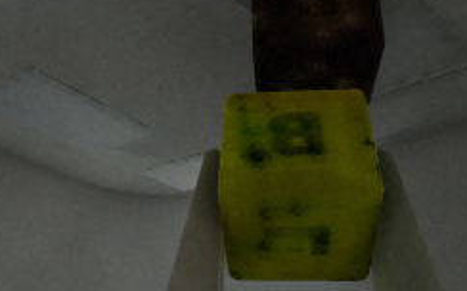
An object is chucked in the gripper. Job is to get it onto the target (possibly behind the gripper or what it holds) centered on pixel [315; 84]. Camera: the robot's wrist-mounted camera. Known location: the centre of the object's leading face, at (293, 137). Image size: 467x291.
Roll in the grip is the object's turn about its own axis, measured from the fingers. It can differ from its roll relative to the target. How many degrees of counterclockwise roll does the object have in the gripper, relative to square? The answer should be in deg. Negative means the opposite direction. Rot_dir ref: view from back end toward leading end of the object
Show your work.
Across its leading end, its midline runs from (229, 139) to (358, 136)
Square in the fingers, that would run from (229, 137) to (358, 137)
So it's rolled about 2° counterclockwise
Answer: 2
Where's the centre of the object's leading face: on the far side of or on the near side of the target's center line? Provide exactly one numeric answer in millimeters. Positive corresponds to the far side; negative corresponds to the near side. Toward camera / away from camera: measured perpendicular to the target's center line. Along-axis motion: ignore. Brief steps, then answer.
Leading end at (293, 137), target at (315, 84)
Gap along the axis ≈ 19.4 mm
Pushed straight on, it lands at (290, 78)
Its miss has a component of 7.8 px to the near side
Scale that way ≈ 1.74 px/mm
Offset = 7.8 / 1.74 = 4.5 mm
Answer: -4.5
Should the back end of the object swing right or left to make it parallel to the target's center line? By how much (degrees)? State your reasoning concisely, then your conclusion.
Leading end at (293, 137)
30 mm back along its center line: (297, 221)
If it were straight, that would be at (297, 241)
The difference has a component of 1.7 px right
At about 3.99 px/mm, that's 1.7 / 3.99 = 0.4 mm
Its back end leans asin(0.4 / 30) = 1° that way, so its leading end points left
Answer: 1° left
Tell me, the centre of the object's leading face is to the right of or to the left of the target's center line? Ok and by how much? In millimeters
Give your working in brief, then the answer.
Leading end at (293, 137), target at (315, 84)
Gap along the axis ≈ 19.4 mm
Pushed straight on, it lands at (290, 78)
Its miss has a component of 24.9 px left
Scale that way ≈ 3.41 px/mm
Offset = 24.9 / 3.41 = 7.3 mm
Answer: 7.3 mm left
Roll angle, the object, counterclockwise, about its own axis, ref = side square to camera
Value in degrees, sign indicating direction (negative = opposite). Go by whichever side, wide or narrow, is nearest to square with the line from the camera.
-3
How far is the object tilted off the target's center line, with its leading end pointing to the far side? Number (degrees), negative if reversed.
21
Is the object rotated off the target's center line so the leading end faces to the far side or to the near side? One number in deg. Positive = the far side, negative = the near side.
21
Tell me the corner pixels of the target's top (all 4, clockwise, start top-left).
(254, 54), (385, 47), (368, 110), (259, 114)
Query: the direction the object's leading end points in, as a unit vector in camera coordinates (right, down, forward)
[0.08, -0.71, 0.70]
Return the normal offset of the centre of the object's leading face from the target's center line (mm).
8.6
